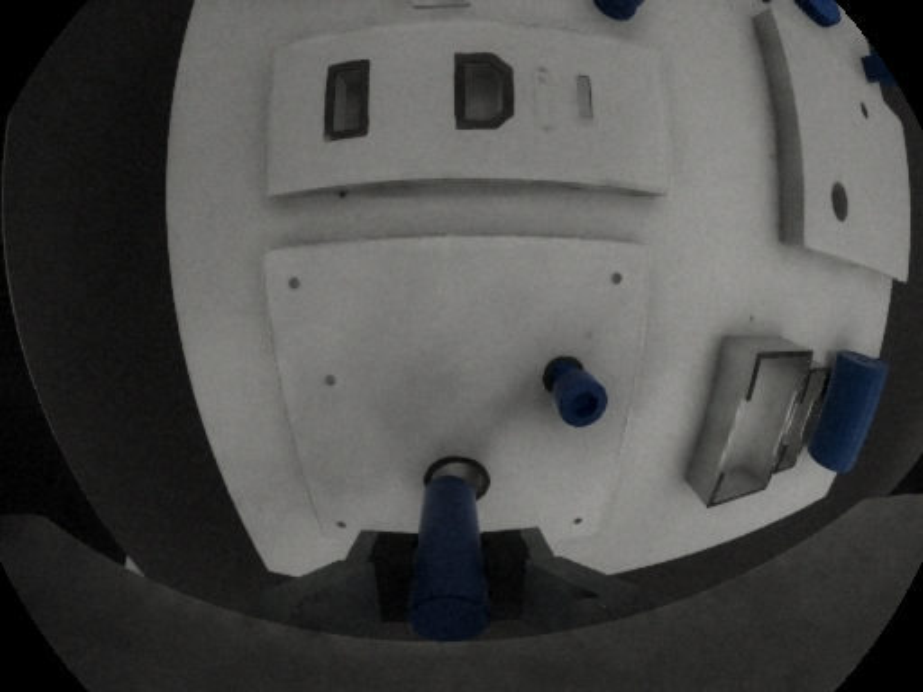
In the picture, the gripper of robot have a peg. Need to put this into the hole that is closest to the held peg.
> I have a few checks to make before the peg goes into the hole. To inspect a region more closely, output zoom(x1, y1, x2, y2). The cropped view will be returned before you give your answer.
zoom(290, 380, 570, 660)
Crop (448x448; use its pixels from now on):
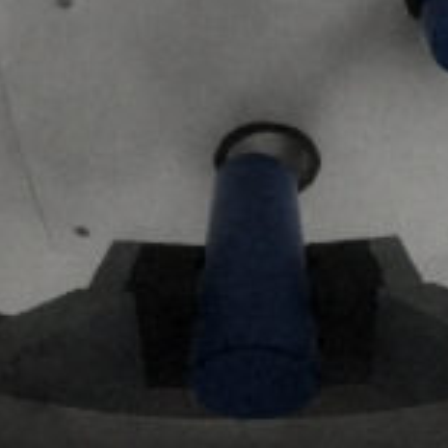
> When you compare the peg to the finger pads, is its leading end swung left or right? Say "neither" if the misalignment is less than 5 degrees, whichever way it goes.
neither
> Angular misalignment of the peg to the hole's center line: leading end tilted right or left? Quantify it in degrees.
left, 1 degree
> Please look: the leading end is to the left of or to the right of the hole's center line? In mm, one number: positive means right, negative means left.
-2.5
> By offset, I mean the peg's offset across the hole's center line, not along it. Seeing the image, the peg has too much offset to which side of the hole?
The left
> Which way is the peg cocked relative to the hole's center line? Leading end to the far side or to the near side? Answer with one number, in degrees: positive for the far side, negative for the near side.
11
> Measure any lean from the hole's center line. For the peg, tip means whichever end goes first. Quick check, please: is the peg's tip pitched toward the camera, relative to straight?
No
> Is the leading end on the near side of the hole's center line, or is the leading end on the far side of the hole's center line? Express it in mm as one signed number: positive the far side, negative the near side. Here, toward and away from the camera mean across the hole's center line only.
-1.0
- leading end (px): [254, 187]
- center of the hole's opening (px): [267, 164]
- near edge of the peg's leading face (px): [254, 151]
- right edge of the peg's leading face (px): [296, 187]
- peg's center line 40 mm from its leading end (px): [254, 334]
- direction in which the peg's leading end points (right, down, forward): [-0.03, -0.12, 0.99]
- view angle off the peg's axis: 32 degrees
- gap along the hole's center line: 8.2 mm
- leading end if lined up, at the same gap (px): [267, 191]
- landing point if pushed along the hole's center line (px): [255, 160]
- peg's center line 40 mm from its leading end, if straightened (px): [251, 363]
